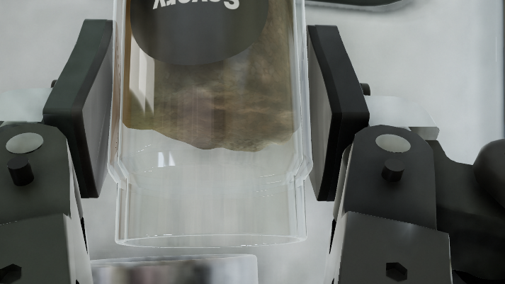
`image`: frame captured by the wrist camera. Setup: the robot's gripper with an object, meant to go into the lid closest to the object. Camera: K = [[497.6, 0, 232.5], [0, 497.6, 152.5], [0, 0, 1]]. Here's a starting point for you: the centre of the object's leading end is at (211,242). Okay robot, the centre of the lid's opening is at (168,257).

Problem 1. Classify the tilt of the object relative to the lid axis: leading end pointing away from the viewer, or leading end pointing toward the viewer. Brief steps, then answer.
If it were straight, the object would be seen about 90° from end-on
It's seen about 94° from end-on
Its tail end leans 94 - 90 = 4° away from the viewer, so its leading end points toward the viewer
Answer: toward
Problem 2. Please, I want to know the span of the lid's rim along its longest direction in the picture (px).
157 px
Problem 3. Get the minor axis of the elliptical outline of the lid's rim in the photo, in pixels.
5 px
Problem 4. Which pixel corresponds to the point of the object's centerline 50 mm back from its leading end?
(209,21)
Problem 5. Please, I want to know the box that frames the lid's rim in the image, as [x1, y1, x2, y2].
[87, 254, 245, 262]
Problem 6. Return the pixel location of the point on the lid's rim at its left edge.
(88,261)
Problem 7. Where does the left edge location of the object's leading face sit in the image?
(115,243)
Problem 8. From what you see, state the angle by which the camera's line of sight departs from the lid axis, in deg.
88 degrees
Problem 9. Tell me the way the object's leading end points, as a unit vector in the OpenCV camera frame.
[0.02, 0.97, -0.24]
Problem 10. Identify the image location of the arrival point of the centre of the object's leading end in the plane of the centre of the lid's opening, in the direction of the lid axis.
(212,259)
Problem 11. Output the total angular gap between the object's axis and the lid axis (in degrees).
4 degrees
